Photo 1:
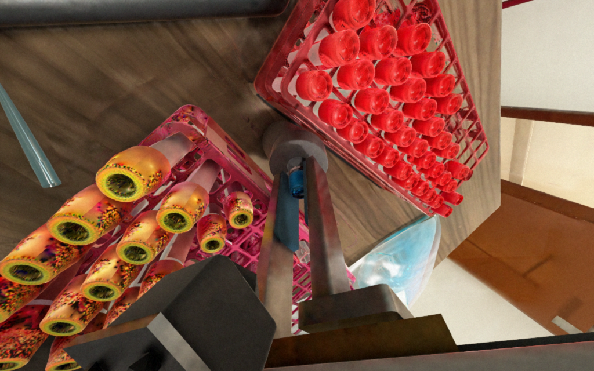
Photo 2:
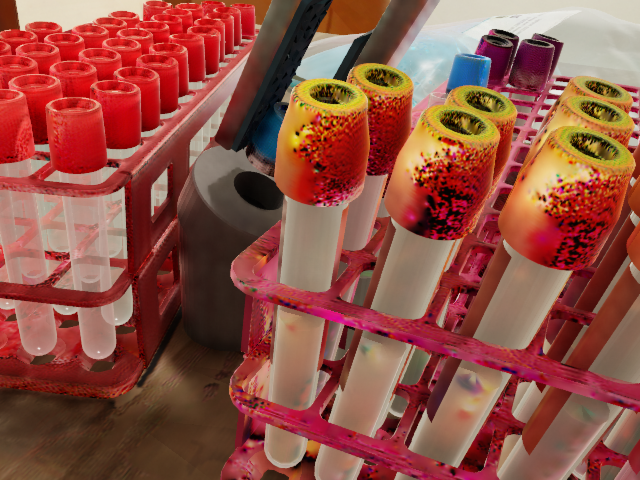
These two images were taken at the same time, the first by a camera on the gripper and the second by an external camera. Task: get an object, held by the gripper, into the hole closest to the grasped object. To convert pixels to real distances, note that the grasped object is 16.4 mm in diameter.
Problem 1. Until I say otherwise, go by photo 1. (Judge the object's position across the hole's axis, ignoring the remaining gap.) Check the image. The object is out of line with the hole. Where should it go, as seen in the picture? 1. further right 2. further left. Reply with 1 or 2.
2
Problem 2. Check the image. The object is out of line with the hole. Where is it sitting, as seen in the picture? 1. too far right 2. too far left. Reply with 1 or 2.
1
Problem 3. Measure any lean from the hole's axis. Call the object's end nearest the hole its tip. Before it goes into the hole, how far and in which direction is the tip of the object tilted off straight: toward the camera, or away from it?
3° toward the camera
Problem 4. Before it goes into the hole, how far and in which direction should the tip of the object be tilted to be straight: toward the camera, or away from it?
3° away from the camera
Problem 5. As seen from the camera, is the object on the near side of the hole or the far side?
near
